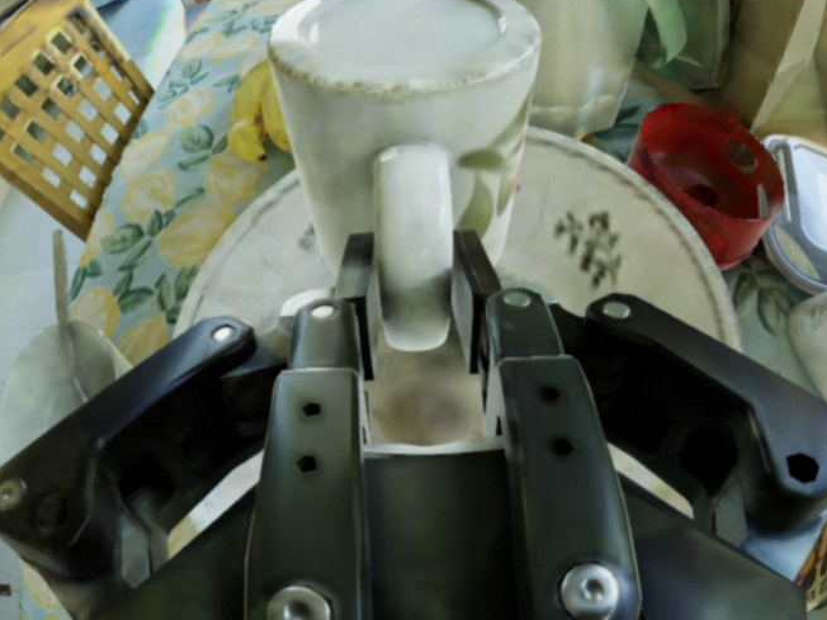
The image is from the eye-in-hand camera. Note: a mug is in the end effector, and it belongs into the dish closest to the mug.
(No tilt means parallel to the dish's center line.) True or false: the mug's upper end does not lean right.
false
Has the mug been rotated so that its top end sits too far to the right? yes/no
yes
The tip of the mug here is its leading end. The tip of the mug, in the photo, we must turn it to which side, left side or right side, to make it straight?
right
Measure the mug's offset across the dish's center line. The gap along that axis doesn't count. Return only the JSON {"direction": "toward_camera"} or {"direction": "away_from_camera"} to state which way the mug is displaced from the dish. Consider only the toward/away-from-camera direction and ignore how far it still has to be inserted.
{"direction": "away_from_camera"}
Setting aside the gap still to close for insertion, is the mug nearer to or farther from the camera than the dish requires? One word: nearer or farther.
farther
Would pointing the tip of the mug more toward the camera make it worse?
Yes
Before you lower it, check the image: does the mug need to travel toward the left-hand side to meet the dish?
No
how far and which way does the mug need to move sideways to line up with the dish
6 mm right
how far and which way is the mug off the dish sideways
6 mm left
